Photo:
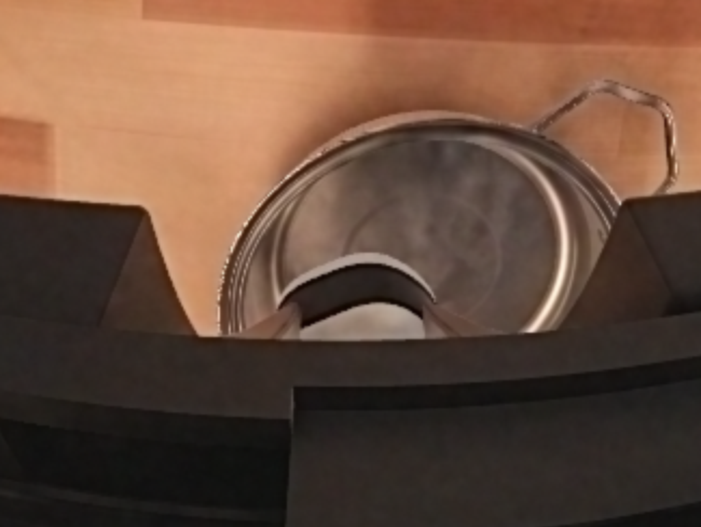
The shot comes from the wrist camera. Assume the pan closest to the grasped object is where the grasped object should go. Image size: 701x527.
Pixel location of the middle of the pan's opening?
(436, 322)

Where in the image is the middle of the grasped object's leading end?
(356, 319)

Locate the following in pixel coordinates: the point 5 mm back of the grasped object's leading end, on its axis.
(357, 329)

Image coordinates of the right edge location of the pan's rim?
(638, 279)

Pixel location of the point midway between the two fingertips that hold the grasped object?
(358, 319)

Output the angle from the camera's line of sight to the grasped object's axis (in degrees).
28°

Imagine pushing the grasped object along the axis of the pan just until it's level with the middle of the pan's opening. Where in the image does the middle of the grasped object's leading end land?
(356, 314)

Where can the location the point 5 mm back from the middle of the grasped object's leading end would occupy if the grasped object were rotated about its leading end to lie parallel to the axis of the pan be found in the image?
(357, 330)

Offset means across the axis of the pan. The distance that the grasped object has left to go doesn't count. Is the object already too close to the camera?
Yes

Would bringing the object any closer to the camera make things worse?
Yes

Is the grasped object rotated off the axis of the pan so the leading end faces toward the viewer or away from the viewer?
Away

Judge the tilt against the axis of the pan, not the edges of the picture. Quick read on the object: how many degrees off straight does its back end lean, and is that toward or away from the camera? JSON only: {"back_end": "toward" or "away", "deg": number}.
{"back_end": "toward", "deg": 3}

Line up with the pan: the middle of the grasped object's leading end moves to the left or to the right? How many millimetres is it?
Right, 17.4 mm

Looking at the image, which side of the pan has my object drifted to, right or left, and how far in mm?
Left, 17.4 mm
